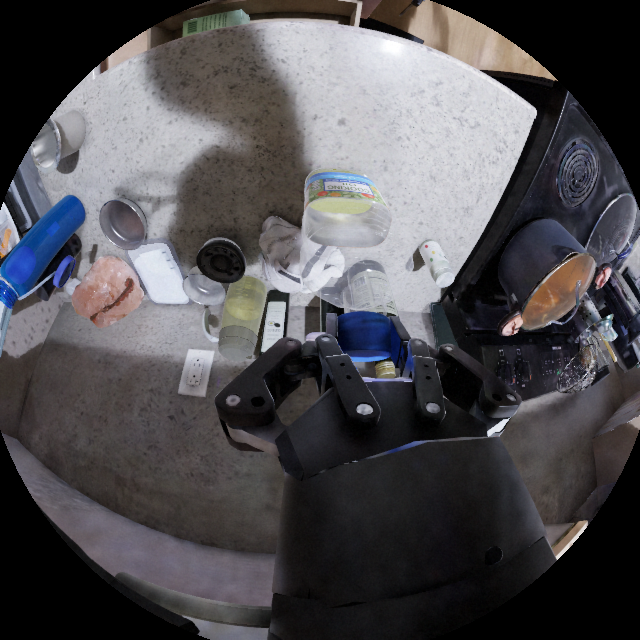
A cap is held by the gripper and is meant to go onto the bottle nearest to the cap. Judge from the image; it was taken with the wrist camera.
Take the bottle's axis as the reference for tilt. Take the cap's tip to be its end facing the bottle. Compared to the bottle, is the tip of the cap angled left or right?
Right.
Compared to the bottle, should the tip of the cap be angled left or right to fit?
Left.
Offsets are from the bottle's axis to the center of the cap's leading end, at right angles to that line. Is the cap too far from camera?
No
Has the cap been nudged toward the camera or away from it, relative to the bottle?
Toward it
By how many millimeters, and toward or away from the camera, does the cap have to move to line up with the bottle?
16 mm away from the camera.
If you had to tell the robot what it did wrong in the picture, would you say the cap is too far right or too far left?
I'd say it's too far left.
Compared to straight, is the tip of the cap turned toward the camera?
Yes
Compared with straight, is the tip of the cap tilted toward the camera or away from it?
The tip is tilted 14° toward the camera.
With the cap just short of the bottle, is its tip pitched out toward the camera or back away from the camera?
Out toward the camera
